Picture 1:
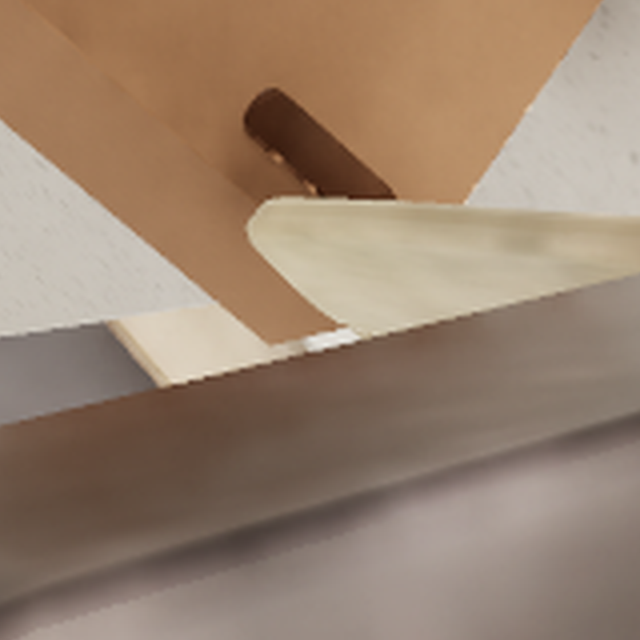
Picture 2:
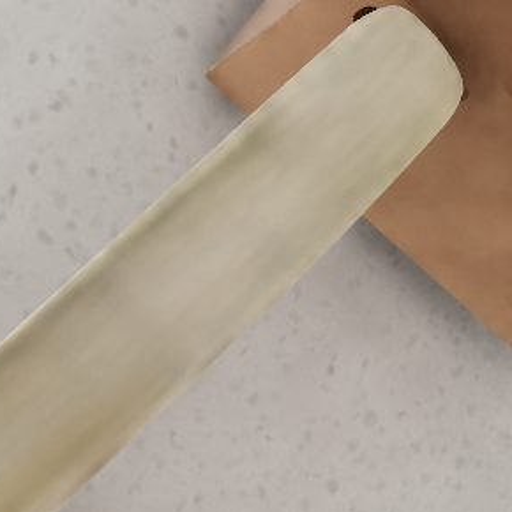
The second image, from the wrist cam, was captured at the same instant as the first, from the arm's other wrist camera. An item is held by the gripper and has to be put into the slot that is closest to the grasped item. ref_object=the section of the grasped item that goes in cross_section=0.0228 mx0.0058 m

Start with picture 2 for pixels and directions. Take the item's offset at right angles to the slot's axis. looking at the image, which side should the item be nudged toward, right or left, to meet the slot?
left
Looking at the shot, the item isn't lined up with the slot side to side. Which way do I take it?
Left
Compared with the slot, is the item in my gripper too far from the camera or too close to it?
It's too close to the camera.
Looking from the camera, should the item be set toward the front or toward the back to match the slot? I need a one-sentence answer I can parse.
It should be set toward the back.
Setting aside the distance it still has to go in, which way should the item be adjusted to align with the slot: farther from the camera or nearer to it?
Farther
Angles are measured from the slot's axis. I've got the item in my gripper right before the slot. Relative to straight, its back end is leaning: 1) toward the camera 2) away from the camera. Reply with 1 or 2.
1
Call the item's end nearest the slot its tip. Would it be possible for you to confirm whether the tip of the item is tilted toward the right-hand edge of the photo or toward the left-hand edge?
It is tilted toward the right-hand edge.
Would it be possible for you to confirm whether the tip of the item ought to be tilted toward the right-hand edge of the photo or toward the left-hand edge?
It ought to be tilted toward the left-hand edge.
